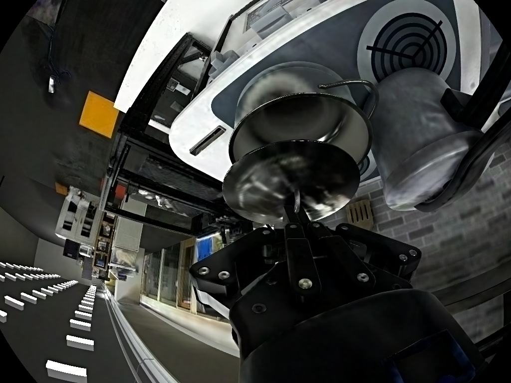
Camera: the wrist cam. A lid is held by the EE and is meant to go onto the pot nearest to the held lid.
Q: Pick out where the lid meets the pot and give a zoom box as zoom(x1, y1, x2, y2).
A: zoom(220, 50, 480, 310)
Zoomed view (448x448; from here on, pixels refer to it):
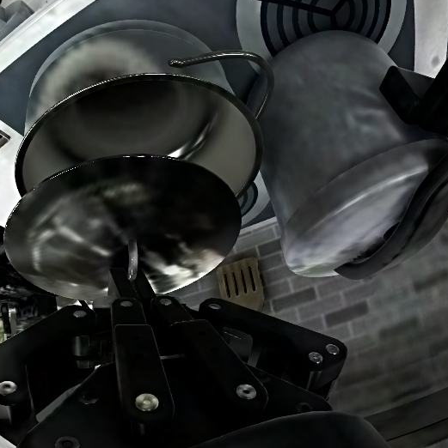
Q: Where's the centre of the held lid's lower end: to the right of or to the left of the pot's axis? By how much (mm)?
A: left, 13.5 mm
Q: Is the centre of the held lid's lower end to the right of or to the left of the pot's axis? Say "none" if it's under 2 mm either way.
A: left
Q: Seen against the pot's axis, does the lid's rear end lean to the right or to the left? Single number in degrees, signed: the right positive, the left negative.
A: +1
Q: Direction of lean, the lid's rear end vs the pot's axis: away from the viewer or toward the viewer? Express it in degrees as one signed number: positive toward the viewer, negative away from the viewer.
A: +7
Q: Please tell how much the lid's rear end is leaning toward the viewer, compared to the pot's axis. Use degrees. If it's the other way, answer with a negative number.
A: +7
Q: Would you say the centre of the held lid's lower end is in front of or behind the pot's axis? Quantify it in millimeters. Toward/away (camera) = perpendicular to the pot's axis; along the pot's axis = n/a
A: behind, 22.4 mm
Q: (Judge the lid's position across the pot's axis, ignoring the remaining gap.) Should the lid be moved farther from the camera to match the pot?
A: No
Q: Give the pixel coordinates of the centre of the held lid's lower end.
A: (125,246)
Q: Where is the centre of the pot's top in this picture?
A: (143,180)
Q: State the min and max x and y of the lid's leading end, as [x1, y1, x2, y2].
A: [3, 153, 240, 299]
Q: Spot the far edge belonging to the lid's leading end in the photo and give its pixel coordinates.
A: (134,298)
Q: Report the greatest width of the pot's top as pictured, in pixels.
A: 250 px
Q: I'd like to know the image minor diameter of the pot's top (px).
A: 165 px
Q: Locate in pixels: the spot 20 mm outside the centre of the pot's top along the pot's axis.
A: (149,215)
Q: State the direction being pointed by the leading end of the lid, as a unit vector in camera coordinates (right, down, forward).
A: [0.00, -0.81, 0.58]
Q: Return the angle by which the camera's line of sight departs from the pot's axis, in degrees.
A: 52°
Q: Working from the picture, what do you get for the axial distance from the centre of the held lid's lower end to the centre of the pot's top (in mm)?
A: 22.0 mm
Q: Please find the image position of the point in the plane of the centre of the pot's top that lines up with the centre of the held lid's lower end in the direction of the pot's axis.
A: (120,210)
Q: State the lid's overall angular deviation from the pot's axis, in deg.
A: 7°
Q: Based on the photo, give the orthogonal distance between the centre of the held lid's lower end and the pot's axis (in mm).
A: 26.2 mm
